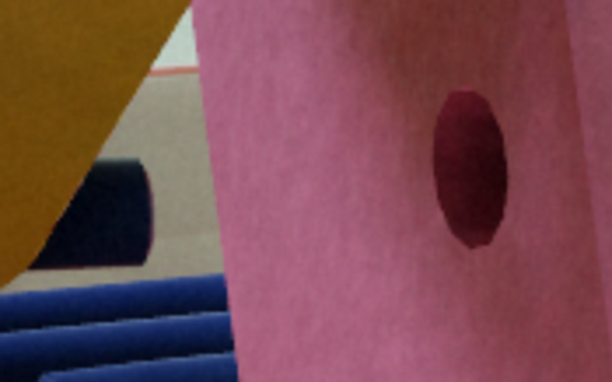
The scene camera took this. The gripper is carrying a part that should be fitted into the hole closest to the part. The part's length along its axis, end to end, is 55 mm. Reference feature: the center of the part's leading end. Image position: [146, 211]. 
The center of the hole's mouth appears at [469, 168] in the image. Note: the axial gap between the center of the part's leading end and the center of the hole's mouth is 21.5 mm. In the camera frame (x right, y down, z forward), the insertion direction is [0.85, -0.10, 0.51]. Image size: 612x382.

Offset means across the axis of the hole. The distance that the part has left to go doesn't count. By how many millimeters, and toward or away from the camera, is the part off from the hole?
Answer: 2.8 mm away from the camera.

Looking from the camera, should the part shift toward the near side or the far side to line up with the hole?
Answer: Near side

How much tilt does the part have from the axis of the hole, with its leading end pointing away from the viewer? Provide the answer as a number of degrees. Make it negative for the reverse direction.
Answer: -12

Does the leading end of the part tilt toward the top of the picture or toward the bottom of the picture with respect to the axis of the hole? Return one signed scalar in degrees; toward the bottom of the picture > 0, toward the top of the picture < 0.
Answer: 2

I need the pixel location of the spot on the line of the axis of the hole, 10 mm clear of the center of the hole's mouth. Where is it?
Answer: [329, 179]

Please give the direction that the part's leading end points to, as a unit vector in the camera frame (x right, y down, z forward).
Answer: [0.94, -0.06, 0.33]

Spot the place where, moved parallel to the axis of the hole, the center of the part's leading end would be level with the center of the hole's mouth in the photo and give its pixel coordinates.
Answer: [451, 186]
